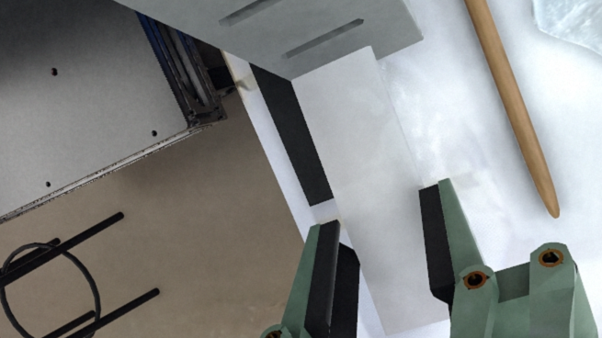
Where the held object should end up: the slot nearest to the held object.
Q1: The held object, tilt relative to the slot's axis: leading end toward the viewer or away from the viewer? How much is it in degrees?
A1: Toward, 5.1 deg

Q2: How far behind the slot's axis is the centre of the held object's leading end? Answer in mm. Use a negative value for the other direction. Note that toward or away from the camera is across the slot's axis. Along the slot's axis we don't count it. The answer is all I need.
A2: -0.8

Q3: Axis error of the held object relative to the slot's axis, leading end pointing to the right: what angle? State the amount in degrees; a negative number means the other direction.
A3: -0.9

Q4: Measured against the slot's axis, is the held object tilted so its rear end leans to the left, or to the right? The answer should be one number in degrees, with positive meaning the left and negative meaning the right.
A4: -0.9

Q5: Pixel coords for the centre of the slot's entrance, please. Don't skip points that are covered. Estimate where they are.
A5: [321, 39]

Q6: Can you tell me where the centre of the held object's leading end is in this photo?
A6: [329, 63]

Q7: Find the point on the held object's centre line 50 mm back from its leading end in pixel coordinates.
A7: [373, 180]

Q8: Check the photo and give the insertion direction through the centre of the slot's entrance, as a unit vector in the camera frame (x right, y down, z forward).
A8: [-0.33, -0.94, 0.13]

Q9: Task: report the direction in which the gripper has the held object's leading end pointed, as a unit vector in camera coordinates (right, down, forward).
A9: [-0.35, -0.94, 0.04]

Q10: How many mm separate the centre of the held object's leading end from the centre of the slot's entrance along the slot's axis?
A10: 11.1 mm

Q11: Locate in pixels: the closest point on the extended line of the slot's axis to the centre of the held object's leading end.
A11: [330, 64]

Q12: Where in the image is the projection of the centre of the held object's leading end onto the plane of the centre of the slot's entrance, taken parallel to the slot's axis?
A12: [320, 38]

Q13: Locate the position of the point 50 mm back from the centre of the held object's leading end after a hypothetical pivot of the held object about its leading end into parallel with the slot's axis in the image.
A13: [371, 180]

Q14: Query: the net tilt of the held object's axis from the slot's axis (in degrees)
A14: 5.2 deg
